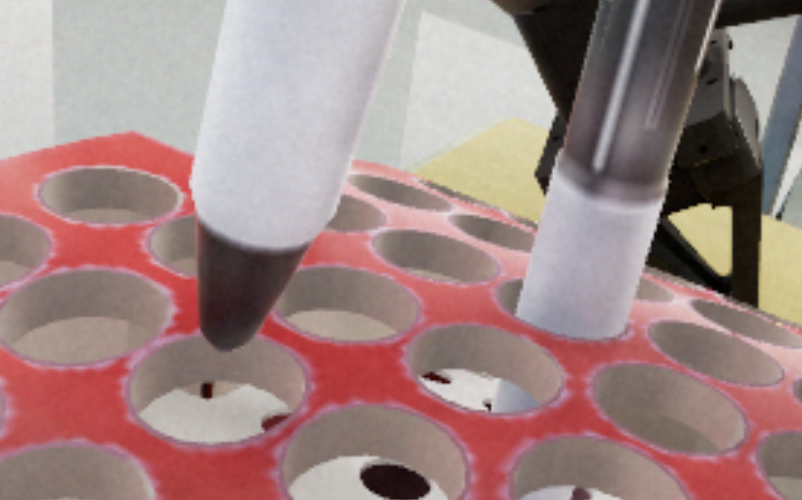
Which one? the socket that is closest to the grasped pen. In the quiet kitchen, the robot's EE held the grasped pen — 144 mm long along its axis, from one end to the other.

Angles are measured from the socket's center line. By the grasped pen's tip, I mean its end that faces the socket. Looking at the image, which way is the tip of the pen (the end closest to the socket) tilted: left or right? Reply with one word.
left
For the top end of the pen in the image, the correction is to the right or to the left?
left
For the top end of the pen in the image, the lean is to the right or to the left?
right
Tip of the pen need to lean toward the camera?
Yes
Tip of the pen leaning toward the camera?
No
